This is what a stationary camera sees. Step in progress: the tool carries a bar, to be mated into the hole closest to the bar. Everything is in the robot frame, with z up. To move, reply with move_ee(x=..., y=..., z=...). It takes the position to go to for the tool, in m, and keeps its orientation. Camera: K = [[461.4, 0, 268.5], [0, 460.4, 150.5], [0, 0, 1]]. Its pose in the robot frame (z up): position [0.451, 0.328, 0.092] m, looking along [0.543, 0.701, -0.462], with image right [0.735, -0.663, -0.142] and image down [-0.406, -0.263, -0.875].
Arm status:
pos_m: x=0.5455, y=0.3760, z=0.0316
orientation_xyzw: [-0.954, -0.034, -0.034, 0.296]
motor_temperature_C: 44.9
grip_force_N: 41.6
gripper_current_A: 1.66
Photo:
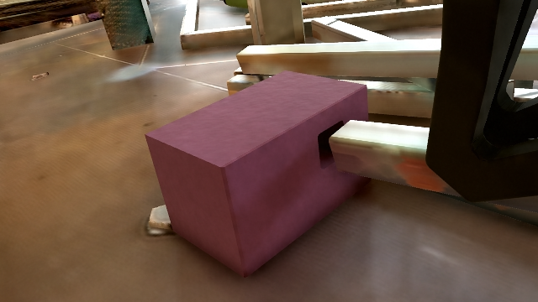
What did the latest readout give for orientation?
[-0.954, -0.034, -0.034, 0.296]

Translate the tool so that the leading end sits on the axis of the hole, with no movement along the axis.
move_ee(x=0.5470, y=0.3761, z=0.0294)
